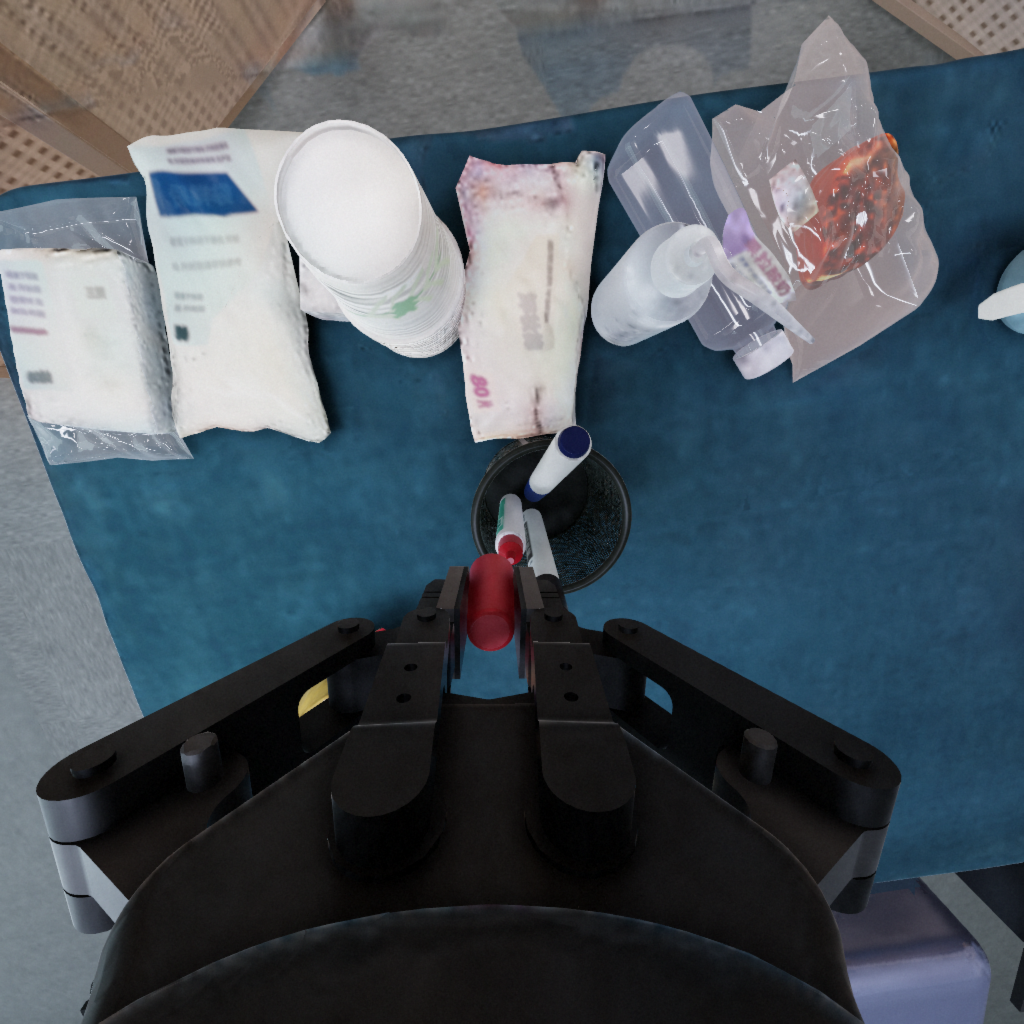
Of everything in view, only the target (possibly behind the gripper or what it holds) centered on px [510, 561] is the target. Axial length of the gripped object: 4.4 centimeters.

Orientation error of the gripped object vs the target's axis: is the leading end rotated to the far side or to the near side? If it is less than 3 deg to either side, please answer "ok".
ok
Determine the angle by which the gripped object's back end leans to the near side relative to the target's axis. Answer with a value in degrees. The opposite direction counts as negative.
-1.3
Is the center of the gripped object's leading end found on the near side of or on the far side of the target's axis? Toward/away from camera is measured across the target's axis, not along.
Near side
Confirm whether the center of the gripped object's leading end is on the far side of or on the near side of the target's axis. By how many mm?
7.0 mm to the near side
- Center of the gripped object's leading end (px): (491,574)
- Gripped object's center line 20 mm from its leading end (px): (491,596)
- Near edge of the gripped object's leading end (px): (490,553)
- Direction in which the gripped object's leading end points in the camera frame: [-0.04, -0.26, 0.97]
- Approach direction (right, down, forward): [-0.04, -0.23, 0.97]
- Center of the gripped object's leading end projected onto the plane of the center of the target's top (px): (492,547)
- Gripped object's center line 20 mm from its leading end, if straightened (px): (491,595)
